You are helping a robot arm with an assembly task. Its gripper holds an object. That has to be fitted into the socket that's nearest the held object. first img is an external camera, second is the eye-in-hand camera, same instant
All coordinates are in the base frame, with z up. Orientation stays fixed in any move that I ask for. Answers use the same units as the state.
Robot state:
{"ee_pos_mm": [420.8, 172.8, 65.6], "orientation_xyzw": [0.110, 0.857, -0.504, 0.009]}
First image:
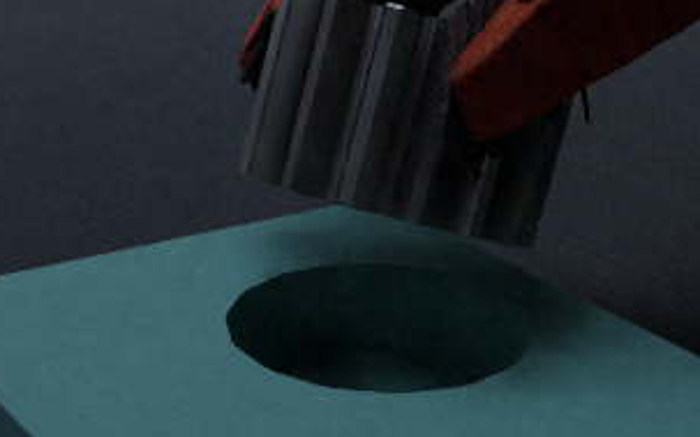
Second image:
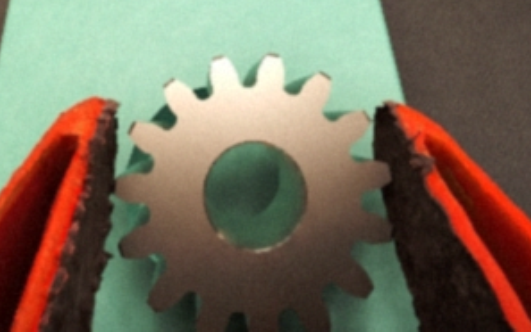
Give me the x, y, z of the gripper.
[420.8, 172.8, 65.6]

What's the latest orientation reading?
[0.110, 0.857, -0.504, 0.009]
